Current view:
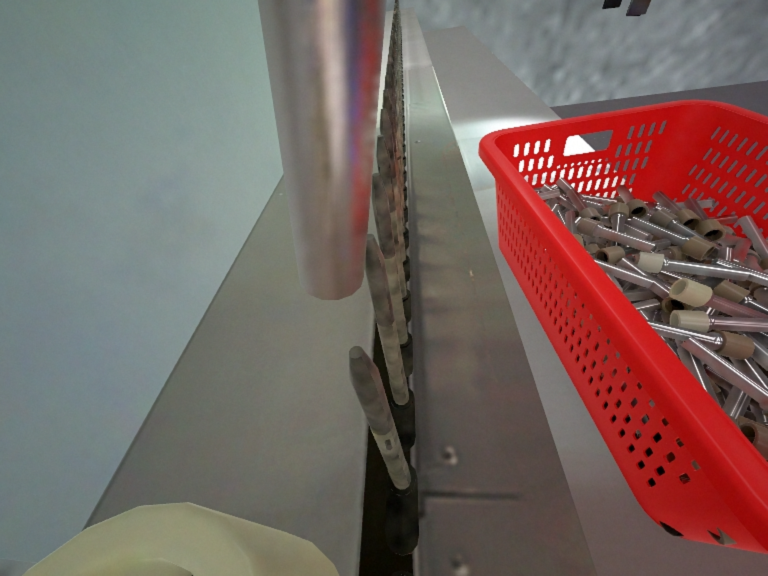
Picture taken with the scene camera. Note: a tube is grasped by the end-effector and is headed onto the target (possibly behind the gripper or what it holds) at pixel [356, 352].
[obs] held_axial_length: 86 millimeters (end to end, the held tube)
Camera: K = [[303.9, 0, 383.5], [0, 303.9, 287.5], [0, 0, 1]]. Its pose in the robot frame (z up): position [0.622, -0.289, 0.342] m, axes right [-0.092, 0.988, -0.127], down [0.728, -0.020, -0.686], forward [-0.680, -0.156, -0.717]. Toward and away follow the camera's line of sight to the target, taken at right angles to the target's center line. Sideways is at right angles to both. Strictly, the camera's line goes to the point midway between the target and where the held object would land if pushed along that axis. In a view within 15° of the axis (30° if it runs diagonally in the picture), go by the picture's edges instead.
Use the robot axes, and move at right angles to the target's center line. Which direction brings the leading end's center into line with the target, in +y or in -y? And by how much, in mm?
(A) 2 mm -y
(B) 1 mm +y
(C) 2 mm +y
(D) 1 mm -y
A

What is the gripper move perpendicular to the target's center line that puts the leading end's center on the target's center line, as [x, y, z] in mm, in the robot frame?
[-2.5, -1.9, 0.0]

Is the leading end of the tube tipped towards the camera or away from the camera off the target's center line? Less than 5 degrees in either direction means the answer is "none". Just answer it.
Away

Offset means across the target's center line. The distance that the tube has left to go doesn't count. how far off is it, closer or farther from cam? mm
closer, 3 mm

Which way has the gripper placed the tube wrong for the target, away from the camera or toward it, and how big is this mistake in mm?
Toward the camera, 3 mm.

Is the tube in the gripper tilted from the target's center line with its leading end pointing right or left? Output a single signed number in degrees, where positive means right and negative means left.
-11.8

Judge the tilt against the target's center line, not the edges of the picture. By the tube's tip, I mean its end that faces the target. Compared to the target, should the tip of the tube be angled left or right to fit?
Right.

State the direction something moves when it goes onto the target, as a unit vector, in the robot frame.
[0.00, 0.00, -1.00]

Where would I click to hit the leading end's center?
(331, 275)

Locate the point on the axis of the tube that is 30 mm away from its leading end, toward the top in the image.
(325, 96)

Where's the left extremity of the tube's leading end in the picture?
(298, 281)

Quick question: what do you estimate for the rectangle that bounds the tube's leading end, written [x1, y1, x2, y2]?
[298, 254, 363, 299]

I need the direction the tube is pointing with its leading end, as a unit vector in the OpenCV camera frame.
[-0.11, 0.66, 0.74]

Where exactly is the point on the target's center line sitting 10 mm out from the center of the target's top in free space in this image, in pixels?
(348, 330)

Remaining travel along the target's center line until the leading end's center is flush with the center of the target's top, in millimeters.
31 mm

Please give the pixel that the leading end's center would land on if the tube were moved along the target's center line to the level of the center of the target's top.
(361, 360)
